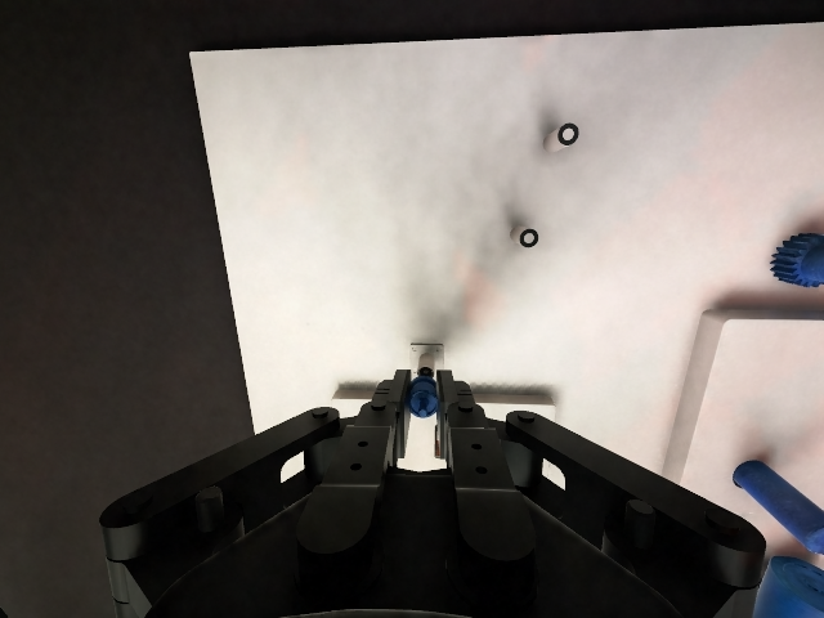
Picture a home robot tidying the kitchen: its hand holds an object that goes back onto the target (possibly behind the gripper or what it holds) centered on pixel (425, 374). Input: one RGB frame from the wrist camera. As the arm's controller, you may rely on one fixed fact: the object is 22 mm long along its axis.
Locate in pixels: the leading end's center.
(424, 388)
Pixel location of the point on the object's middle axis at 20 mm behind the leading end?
(423, 410)
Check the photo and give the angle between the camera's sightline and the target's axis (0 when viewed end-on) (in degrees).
28°
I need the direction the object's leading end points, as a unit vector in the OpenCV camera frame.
[0.05, -0.23, 0.97]
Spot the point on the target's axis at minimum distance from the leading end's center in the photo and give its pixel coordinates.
(425, 375)
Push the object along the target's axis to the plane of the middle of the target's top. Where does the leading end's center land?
(424, 386)
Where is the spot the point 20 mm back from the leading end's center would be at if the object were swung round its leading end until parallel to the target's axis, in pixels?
(422, 413)
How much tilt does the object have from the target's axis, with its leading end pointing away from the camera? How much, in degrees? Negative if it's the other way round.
+4
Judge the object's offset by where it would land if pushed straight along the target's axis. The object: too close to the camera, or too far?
Too far
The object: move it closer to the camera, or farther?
Closer
